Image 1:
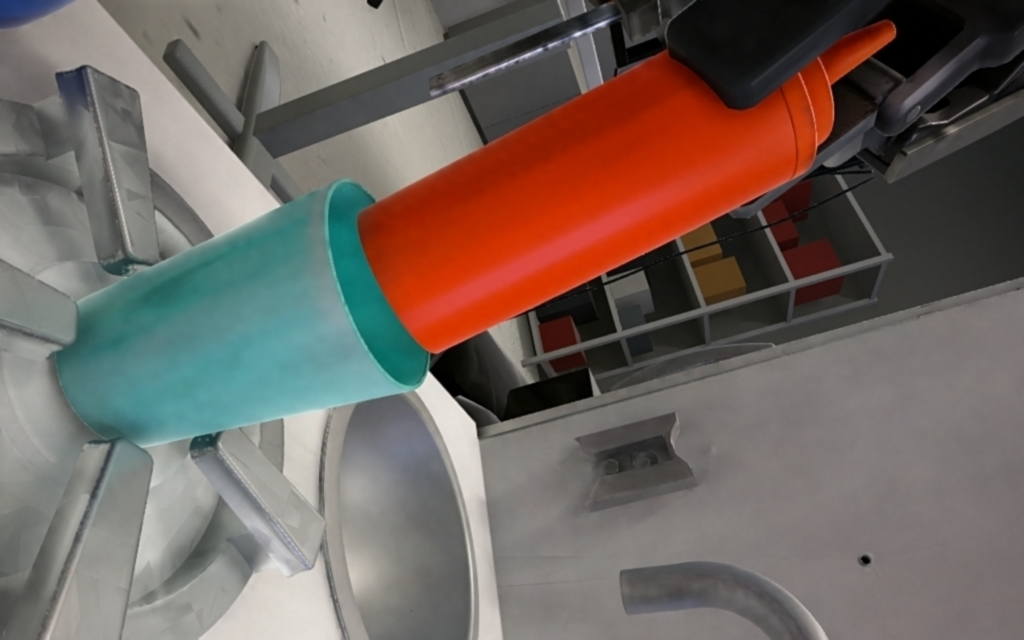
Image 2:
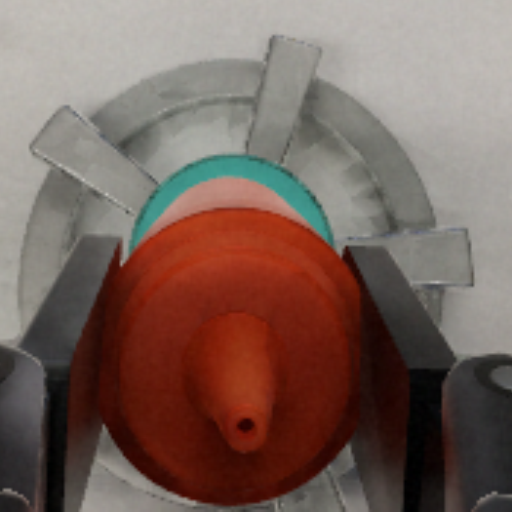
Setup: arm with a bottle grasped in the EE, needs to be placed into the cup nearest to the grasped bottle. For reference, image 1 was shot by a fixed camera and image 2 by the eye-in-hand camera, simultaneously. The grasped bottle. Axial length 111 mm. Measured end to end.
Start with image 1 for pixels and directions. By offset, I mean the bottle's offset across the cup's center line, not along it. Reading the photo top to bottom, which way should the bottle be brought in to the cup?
Toward the top

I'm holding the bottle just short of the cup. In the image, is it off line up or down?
down

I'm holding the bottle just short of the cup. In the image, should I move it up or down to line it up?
up

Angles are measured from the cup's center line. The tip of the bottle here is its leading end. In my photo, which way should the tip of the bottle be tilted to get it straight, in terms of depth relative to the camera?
Away from the camera

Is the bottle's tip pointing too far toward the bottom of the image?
Yes
